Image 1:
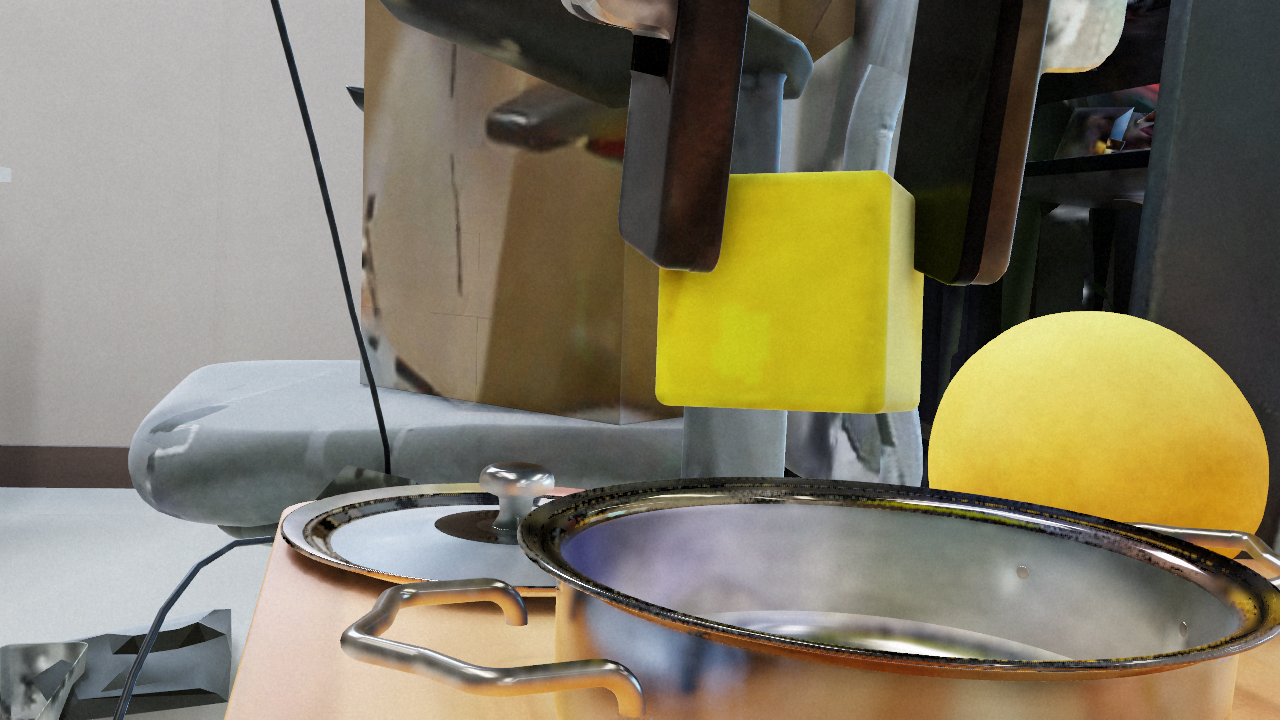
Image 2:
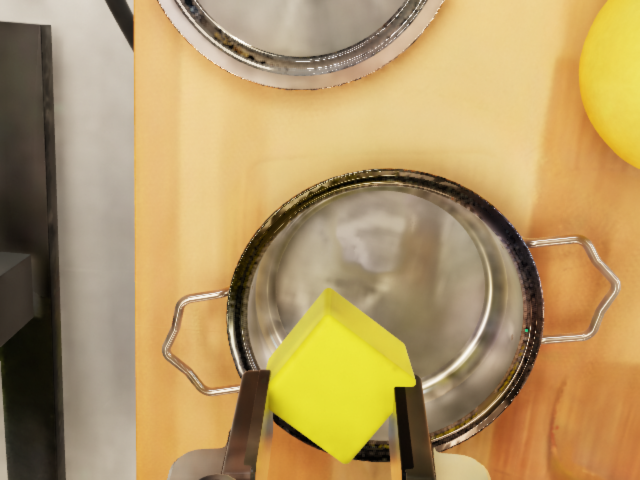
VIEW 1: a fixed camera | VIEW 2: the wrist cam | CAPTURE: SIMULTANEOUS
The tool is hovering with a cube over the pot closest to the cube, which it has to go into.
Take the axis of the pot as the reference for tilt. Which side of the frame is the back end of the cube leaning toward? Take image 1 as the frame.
Left
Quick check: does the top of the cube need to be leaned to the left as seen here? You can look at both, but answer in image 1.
No.
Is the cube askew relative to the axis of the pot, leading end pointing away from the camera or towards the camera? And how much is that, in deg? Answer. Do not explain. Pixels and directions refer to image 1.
5 deg towards
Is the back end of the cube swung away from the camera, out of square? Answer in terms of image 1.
Yes
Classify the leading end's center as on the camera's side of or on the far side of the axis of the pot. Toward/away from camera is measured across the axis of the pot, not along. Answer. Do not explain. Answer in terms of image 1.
camera's side
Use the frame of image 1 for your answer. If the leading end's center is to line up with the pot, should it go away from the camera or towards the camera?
away
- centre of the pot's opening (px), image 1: [884, 545]
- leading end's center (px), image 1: [792, 408]
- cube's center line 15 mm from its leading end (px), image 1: [796, 295]
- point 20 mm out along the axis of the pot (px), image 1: [895, 400]
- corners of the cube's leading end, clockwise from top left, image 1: [651, 405], [721, 403], [921, 411], [882, 414]
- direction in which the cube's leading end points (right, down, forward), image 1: [-0.03, 1.00, -0.01]
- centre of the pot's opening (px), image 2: [384, 325]
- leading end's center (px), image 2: [336, 352]
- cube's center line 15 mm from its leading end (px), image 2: [336, 371]
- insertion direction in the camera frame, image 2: [0.02, -0.28, 0.96]
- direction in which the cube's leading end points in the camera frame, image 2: [0.02, -0.18, 0.98]
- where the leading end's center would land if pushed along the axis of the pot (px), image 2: [336, 326]
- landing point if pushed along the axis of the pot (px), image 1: [783, 546]
